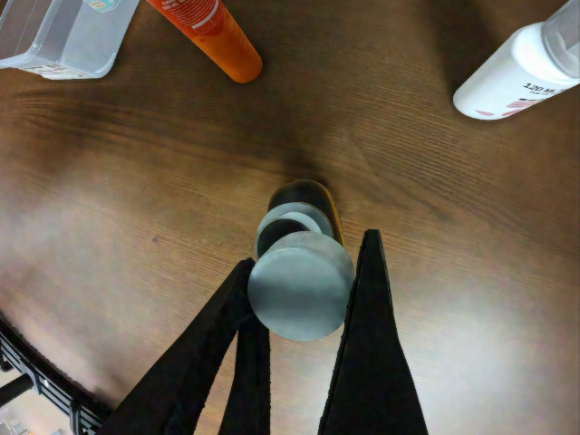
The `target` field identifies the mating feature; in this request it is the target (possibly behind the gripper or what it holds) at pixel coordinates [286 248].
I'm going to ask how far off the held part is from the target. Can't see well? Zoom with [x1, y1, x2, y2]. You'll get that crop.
[190, 160, 370, 340]
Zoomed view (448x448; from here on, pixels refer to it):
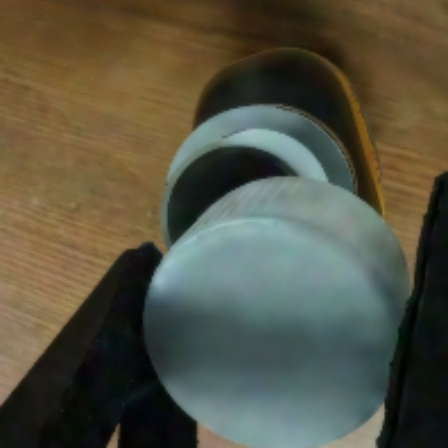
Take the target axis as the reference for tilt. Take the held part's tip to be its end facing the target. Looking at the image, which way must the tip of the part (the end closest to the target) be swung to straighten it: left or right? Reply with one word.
left
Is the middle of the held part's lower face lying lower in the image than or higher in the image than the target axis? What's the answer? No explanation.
Lower
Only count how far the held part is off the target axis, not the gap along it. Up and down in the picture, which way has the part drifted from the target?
Down
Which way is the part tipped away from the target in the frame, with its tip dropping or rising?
rising
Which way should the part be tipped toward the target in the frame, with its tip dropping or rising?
dropping
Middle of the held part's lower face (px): (293, 288)
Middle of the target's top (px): (239, 220)
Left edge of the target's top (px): (159, 217)
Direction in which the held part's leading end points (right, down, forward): [0.24, -0.19, 0.95]
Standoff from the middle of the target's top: 4 mm
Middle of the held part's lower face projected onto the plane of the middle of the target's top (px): (297, 280)
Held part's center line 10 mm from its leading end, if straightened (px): (283, 311)
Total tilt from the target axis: 8°
